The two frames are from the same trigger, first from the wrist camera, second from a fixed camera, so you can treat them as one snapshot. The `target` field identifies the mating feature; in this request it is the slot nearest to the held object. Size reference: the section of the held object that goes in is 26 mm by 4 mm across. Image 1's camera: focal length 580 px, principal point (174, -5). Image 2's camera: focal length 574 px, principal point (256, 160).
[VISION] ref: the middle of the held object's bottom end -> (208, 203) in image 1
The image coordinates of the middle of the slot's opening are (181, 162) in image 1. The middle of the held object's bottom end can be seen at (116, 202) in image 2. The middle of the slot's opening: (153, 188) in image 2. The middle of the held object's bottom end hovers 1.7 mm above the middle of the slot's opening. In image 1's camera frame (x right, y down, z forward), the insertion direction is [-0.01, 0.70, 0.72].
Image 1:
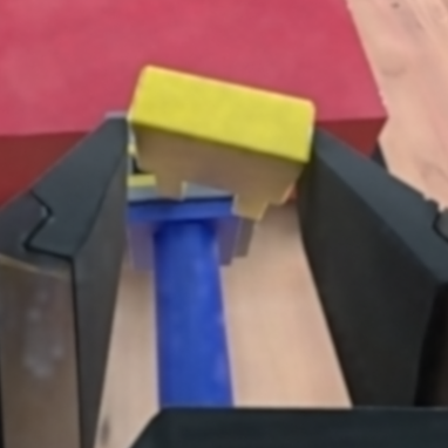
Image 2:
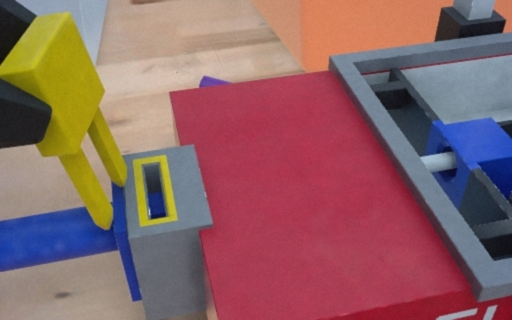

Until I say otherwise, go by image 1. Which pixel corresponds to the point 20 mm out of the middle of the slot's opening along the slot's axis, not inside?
(182, 122)
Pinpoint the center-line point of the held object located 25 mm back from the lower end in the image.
(212, 174)
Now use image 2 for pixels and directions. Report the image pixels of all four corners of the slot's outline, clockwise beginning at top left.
(140, 163), (159, 160), (168, 215), (147, 219)
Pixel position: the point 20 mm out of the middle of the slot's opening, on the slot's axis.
(146, 142)
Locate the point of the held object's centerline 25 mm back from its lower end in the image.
(87, 144)
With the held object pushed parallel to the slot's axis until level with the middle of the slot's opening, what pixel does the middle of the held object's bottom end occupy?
(117, 206)
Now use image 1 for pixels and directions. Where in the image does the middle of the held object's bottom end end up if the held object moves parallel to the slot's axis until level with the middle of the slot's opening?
(208, 205)
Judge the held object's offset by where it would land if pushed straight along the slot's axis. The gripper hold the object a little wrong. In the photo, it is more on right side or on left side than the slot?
Right side
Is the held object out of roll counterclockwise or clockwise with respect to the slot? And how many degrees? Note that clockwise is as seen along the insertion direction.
17° clockwise
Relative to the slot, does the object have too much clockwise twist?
Yes.
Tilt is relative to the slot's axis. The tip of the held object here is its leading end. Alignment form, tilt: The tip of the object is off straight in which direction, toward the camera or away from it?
The tip is off straight by 11° away from the camera.
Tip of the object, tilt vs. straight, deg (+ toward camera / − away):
-11°
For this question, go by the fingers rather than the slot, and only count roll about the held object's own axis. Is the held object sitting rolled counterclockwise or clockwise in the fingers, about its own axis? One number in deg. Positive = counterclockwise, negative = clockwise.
-13
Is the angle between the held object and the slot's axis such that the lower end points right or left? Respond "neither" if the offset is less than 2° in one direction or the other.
neither
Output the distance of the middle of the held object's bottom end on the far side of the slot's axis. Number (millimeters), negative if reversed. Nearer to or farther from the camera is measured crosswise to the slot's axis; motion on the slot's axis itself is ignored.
-12
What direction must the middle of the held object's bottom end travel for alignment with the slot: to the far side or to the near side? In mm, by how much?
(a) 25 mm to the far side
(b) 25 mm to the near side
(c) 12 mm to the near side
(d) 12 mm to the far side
d
